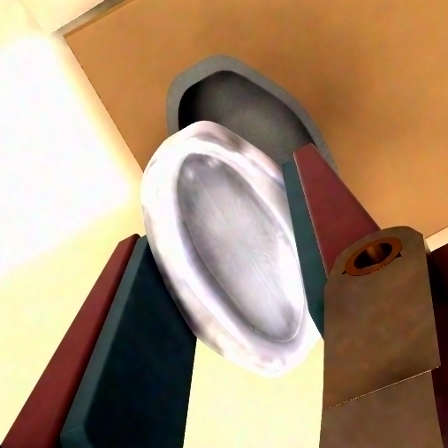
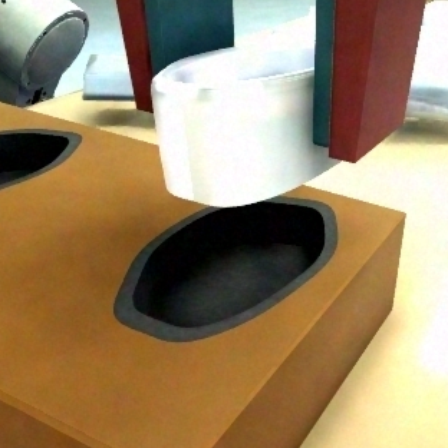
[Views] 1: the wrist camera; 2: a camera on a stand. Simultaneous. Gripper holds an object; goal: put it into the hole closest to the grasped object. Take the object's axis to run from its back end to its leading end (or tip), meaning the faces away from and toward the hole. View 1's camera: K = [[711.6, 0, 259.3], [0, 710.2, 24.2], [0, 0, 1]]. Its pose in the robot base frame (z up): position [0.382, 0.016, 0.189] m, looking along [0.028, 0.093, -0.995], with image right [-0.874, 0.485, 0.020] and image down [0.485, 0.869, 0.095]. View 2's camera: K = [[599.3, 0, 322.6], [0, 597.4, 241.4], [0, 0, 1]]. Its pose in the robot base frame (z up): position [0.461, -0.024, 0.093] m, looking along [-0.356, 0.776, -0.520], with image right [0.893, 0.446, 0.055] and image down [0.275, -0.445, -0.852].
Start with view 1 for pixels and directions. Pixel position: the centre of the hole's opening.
(256, 168)
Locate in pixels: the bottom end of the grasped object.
(240, 229)
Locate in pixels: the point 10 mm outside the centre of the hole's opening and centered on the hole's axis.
(256, 182)
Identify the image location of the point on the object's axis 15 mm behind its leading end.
(239, 258)
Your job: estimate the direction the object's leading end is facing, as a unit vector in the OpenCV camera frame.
[-0.02, -0.06, 1.00]
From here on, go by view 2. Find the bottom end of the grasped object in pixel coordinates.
(271, 146)
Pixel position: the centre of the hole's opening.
(236, 251)
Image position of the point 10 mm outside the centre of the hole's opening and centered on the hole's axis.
(235, 207)
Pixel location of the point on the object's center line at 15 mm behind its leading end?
(269, 62)
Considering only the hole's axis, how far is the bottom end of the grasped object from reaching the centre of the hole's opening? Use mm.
22.7 mm
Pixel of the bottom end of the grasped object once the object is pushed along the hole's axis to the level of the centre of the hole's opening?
(270, 252)
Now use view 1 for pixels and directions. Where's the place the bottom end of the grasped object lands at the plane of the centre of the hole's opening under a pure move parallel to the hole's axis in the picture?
(240, 192)
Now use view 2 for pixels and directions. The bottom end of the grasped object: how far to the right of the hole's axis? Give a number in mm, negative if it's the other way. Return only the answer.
6.6
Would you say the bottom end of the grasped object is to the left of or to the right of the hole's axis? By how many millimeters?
Right, 6.6 mm
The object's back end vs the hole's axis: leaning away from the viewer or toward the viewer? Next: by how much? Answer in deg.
Toward, 1 degree
